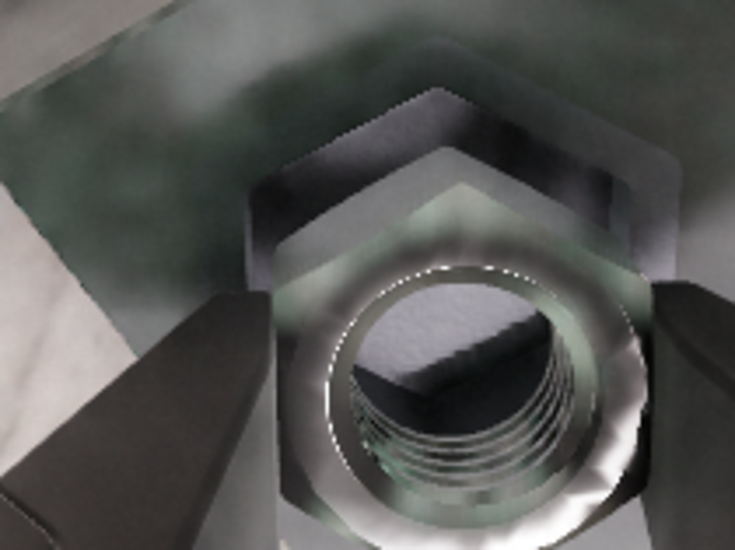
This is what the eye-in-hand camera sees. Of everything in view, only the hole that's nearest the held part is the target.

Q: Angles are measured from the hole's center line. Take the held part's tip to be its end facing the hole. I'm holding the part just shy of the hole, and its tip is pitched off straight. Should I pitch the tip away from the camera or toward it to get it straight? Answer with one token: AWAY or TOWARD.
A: TOWARD
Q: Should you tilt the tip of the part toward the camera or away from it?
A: toward
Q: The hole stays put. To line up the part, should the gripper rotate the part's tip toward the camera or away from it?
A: Rotate the tip 15° toward the camera.
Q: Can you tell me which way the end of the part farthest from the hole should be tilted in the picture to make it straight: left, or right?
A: Left
